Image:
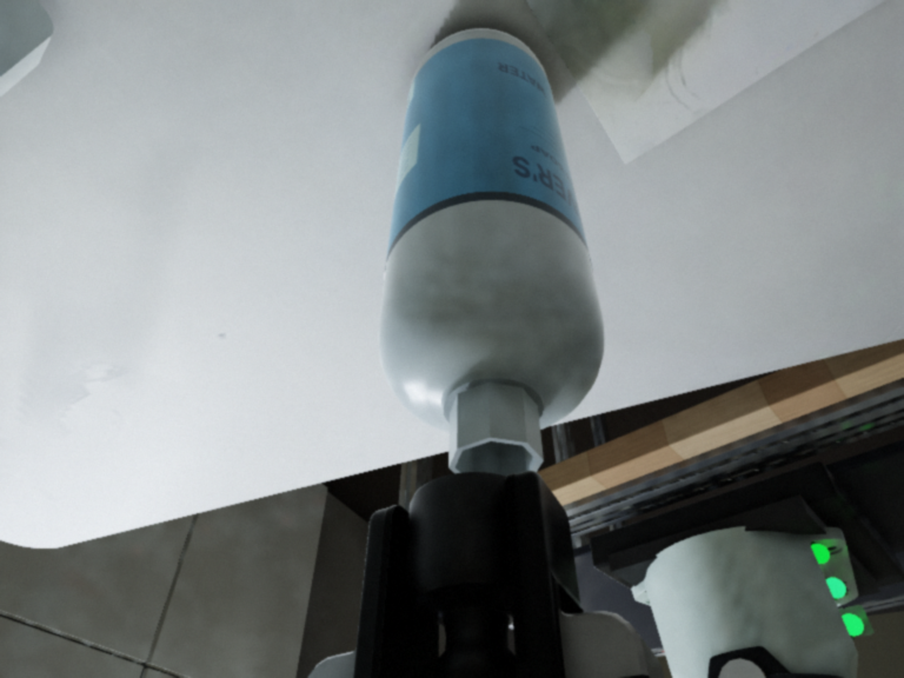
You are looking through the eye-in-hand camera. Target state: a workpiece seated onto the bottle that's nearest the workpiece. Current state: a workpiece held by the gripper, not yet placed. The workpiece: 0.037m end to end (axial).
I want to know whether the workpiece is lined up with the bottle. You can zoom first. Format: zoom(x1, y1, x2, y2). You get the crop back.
zoom(310, 288, 700, 678)
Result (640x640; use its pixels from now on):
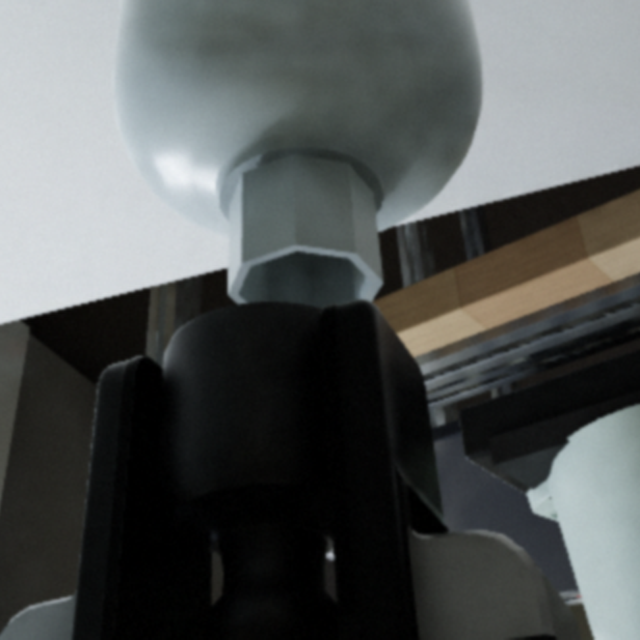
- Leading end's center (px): [267, 351]
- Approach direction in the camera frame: [0.01, -0.73, 0.69]
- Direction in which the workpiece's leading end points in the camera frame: [0.00, -0.73, 0.69]
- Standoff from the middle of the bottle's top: 12 mm
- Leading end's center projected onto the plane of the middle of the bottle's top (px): [266, 273]
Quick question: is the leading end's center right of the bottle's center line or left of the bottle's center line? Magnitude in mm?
5 mm left
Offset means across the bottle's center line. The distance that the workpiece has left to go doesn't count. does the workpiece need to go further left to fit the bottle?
no
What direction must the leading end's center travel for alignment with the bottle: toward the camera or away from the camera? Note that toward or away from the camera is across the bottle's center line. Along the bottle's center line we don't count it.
Away
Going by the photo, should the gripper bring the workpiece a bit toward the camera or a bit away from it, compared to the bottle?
A bit away from the camera, 4 mm.
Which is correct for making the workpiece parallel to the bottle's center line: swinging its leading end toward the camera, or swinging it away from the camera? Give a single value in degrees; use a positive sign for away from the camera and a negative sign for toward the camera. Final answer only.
0
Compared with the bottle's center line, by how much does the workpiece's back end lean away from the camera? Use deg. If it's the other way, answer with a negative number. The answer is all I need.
0
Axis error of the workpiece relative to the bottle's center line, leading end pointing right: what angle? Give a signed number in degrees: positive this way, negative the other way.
-1
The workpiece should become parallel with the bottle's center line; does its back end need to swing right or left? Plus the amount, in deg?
1° left
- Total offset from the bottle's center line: 7 mm
